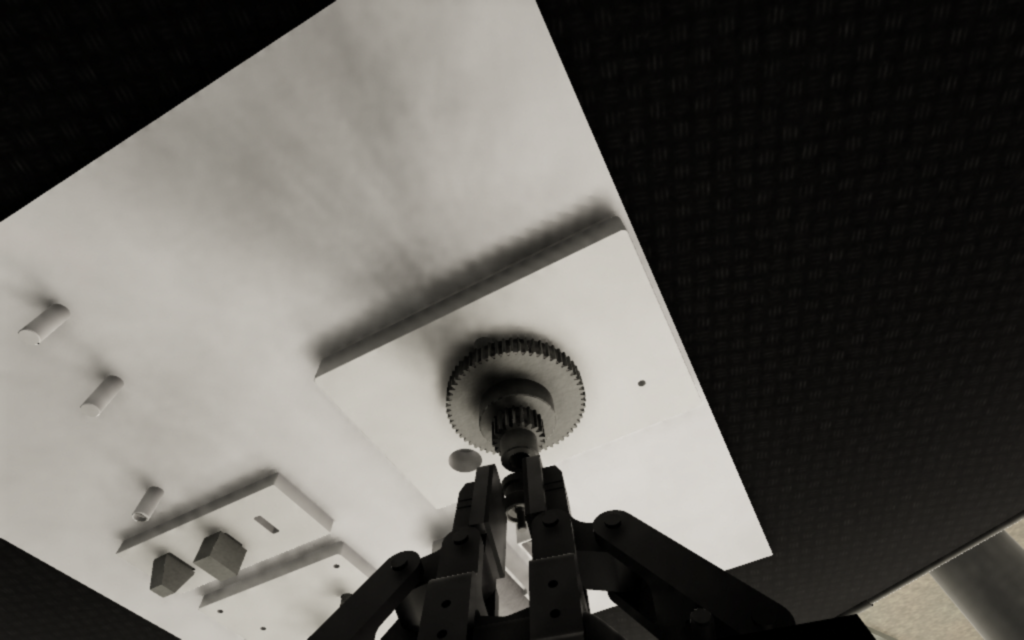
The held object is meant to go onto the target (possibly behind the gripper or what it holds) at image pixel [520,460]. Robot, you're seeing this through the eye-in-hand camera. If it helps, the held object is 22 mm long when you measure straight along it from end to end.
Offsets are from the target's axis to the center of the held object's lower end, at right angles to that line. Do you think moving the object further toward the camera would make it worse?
No
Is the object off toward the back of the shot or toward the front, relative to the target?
Toward the back
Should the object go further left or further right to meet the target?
right
